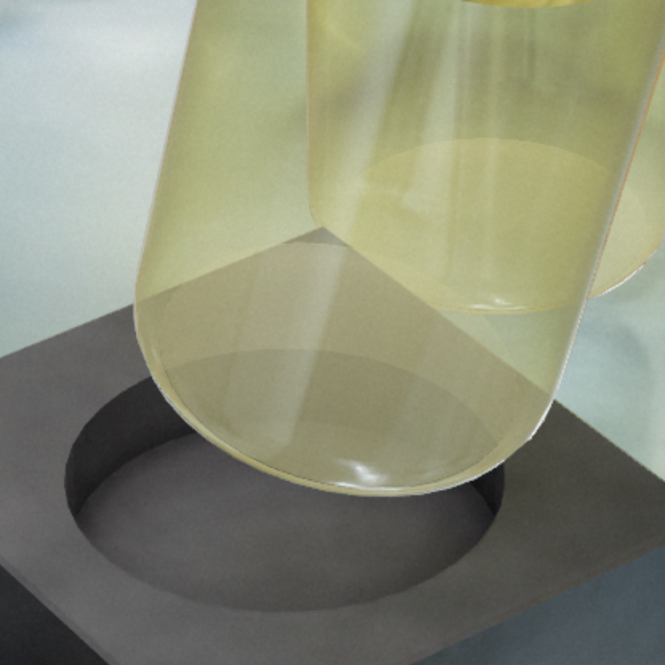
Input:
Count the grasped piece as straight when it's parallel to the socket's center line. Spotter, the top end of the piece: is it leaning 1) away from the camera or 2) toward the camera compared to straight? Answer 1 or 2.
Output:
2
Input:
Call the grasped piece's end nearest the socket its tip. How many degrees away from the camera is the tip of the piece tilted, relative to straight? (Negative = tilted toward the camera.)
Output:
6°
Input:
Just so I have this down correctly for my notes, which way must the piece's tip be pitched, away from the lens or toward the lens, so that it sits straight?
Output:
Toward
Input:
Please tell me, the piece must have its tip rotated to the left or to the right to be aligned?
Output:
To the right.
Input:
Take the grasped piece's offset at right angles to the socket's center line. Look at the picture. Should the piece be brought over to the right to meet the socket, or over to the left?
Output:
left
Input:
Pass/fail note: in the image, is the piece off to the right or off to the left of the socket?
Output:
Off to the right
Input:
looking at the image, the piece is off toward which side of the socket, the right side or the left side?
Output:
the right side
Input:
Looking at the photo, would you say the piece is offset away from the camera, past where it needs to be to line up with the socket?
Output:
Yes
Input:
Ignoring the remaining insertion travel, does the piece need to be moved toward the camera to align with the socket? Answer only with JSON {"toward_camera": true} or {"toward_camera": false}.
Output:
{"toward_camera": true}
